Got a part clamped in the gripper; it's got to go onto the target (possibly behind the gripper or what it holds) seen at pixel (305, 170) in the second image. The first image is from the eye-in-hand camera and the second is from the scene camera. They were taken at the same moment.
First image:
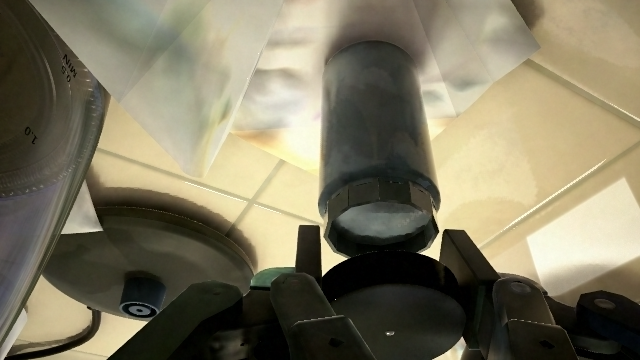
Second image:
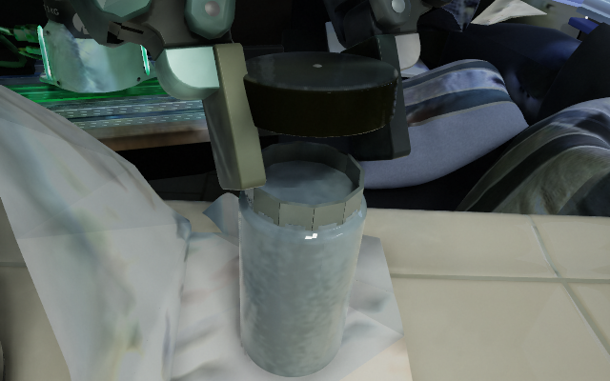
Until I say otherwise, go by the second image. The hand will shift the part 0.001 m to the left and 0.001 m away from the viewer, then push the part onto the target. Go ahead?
Not yet. Swing the part's back end 4° to the right and 7° toward the viewer, pivoting on its leading end. Then make that move, and push it straight on.
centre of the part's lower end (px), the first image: [385, 296]
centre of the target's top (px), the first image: [381, 234]
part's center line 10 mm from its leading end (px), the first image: [389, 325]
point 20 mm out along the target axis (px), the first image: [384, 288]
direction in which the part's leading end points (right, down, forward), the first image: [0.00, -0.66, 0.75]
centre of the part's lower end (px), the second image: [316, 109]
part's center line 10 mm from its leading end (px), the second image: [317, 74]
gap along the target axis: 0.022 m
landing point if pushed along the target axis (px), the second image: [309, 173]
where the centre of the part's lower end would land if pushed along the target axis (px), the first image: [381, 237]
